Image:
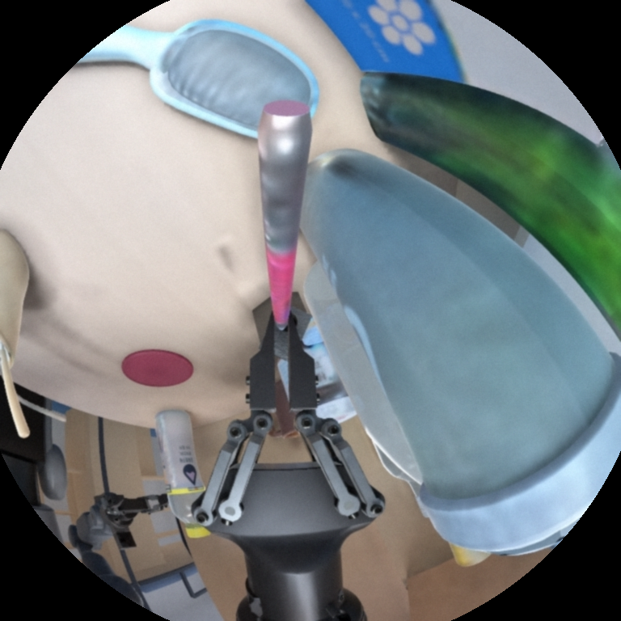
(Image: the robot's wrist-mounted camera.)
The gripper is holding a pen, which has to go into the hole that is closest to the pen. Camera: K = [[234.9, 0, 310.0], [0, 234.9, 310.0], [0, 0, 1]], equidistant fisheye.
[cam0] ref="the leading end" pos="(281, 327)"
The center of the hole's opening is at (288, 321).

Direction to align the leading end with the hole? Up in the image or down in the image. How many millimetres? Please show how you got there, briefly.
Leading end at (281, 327), hole at (288, 321)
Gap along the axis ≈ 2.2 mm
Pushed straight in, it lands at (281, 327)
Its miss has a component of 5.5 px down in the image
Scale that way ≈ 1.32 px/mm
Offset = 5.5 / 1.32 = 4.2 mm
Answer: 4.2 mm up

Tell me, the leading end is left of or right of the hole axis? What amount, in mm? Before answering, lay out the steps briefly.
Leading end at (281, 327), hole at (288, 321)
Gap along the axis ≈ 2.2 mm
Pushed straight in, it lands at (281, 327)
Its miss has a component of 6.2 px left
Scale that way ≈ 1.33 px/mm
Offset = 6.2 / 1.33 = 4.7 mm
Answer: 4.7 mm left

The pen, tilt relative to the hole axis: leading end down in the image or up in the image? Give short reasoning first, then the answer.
Leading end at (281, 327)
50 mm back along its center line: (281, 305)
If it were straight, that would be at (279, 320)
The difference has a component of 15.3 px up in the image
At about 1.86 px/mm, that's 15.3 / 1.86 = 8.2 mm
Its back end leans asin(8.2 / 50) = 9° that way, so its leading end points down in the image
Answer: Down

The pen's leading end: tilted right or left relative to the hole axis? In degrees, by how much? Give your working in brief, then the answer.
Leading end at (281, 327)
50 mm back along its center line: (281, 305)
If it were straight, that would be at (279, 320)
The difference has a component of 1.4 px right
At about 1.87 px/mm, that's 1.4 / 1.87 = 0.7 mm
Its back end leans asin(0.7 / 50) = 1° that way, so its leading end points left
Answer: 1° left
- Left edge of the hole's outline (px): (278, 321)
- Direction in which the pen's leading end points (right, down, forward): [-0.11, 0.30, 0.95]
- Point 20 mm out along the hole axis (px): (288, 319)
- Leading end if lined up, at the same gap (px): (288, 321)
